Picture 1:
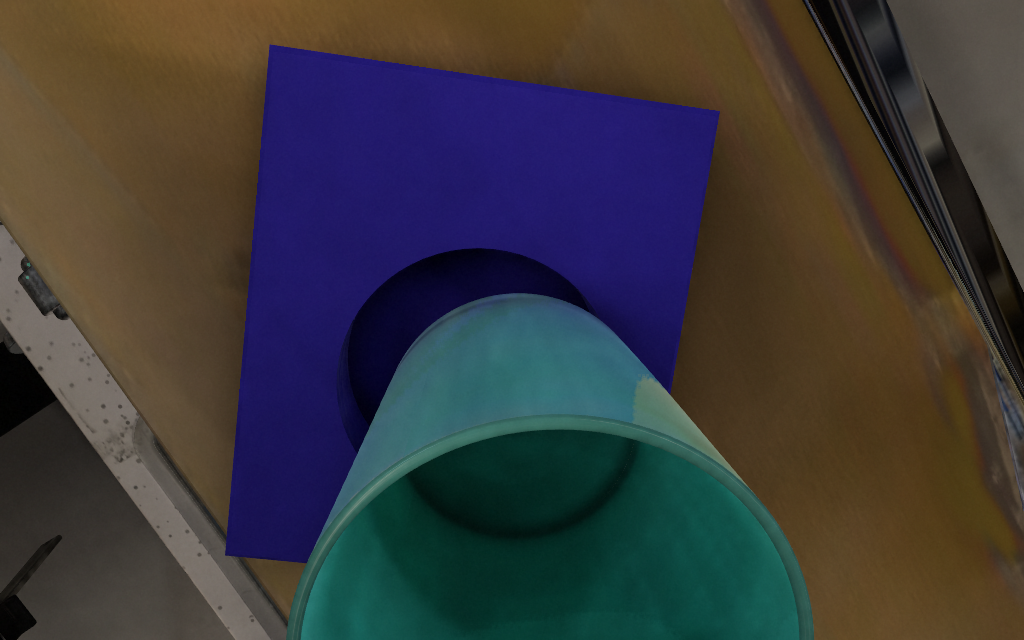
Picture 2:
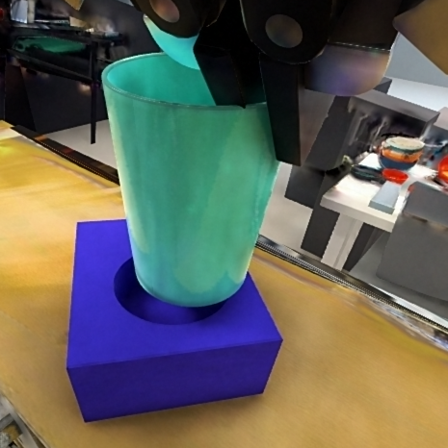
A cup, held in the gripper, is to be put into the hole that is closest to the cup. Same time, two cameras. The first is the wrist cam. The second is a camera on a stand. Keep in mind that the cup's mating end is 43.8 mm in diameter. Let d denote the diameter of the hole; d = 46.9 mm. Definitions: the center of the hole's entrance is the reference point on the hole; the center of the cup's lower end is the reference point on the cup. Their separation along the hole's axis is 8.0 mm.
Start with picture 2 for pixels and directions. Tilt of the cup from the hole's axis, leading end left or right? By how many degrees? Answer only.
right, 1°
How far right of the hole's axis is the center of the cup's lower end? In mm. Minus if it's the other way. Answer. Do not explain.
7
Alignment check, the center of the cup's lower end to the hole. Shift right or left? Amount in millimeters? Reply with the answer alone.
left, 7 mm
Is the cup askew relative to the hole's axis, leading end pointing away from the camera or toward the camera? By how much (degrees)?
away, 2°
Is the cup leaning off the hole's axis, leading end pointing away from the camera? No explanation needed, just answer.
yes
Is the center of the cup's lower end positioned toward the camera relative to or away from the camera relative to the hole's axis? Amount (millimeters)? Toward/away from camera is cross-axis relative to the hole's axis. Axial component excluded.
toward, 1 mm
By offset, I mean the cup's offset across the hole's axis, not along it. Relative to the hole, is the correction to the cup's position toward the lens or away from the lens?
Away from the lens
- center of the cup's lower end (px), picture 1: (517, 418)
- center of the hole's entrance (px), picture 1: (477, 385)
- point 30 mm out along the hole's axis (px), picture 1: (484, 443)
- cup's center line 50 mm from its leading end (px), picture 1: (539, 569)
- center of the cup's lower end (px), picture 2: (190, 268)
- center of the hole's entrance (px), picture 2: (172, 281)
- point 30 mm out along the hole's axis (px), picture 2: (173, 215)
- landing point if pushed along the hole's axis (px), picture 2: (189, 283)
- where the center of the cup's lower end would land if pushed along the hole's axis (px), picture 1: (513, 404)
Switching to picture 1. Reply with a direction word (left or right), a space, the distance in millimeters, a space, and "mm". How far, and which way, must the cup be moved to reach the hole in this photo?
left 5 mm
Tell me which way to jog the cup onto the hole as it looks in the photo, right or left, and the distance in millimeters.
Left, 5 millimeters
